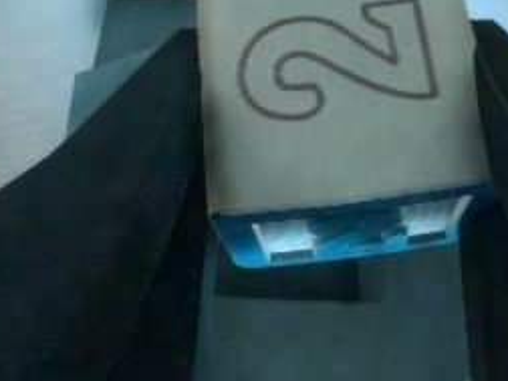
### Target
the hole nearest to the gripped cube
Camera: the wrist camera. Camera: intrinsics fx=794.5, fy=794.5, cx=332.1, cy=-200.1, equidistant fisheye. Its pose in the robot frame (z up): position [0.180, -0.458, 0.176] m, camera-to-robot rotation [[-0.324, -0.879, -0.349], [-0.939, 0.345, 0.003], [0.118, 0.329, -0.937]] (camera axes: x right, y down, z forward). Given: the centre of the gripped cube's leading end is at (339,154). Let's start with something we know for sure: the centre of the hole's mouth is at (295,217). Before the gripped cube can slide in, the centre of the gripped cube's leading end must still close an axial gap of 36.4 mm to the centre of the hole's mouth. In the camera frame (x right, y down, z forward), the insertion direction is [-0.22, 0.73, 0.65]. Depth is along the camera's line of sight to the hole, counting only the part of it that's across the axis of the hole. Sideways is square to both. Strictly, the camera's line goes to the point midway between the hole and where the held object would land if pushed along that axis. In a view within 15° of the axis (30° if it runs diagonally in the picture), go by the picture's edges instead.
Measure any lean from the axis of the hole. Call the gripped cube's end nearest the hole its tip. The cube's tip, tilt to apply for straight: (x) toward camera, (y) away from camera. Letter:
x

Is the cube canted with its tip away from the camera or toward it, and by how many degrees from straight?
Tip away from the camera, 10°

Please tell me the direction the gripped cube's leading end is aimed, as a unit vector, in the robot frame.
[-0.86, 0.24, -0.45]

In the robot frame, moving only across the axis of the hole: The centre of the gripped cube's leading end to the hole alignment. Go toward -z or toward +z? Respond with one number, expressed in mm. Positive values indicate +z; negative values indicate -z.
-2

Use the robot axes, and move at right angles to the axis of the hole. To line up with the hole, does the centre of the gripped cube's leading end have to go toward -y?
Yes

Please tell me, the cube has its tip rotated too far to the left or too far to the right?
Too far to the right.

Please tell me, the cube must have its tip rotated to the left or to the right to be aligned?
To the left.

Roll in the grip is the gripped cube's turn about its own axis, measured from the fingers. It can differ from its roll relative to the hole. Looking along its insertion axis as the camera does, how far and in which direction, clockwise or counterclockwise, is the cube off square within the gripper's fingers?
It's 6° counterclockwise off square in the fingers.

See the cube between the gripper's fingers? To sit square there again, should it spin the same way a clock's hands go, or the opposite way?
It should spin the same way as a clock's hands, by 6°.

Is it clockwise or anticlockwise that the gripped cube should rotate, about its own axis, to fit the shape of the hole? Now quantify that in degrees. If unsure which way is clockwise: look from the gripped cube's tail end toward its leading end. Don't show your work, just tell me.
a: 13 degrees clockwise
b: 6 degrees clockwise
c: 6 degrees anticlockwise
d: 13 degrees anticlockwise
b

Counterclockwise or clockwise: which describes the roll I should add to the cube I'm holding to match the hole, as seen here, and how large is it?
Clockwise, 6°.

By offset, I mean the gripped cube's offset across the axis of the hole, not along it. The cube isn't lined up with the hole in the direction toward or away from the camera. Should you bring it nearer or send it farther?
Farther

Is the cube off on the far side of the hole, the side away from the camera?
No

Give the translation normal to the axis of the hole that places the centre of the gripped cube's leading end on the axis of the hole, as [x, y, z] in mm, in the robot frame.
[0.4, -1.2, -2.2]

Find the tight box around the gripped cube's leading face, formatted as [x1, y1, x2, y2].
[224, 45, 466, 269]

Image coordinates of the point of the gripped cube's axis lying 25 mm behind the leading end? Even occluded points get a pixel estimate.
(341,83)

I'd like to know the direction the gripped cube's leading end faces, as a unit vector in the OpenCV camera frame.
[0.00, 0.69, 0.72]

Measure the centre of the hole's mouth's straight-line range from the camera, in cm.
14.6 cm

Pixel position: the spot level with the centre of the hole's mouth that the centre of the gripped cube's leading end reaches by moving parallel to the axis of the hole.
(291,229)
